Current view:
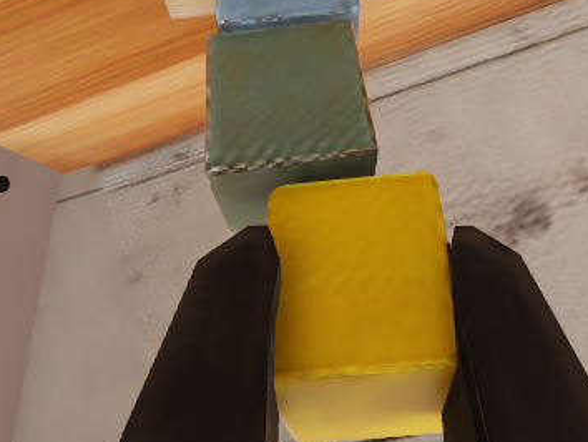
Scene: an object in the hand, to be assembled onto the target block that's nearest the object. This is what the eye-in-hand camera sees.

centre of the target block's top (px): [297, 195]
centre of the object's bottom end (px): [360, 220]
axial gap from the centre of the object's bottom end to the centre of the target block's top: 5.9 mm
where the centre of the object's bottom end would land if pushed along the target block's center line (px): [355, 189]
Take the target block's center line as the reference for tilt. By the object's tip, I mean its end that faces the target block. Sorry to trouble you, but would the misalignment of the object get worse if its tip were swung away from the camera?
Yes
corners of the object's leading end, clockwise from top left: [269, 183], [434, 167], [438, 252], [298, 265]
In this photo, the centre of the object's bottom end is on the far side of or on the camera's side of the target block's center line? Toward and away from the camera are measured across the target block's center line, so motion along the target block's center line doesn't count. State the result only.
far side
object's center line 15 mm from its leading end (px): [364, 306]
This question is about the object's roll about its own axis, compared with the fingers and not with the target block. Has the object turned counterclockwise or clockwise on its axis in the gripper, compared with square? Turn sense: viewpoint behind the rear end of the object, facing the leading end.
counterclockwise
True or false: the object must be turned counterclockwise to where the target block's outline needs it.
False
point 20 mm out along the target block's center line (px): [308, 314]
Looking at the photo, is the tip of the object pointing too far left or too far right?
It's pointing too far right.
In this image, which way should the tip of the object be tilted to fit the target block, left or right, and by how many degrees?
Left, 7 degrees
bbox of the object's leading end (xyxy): [269, 167, 438, 265]
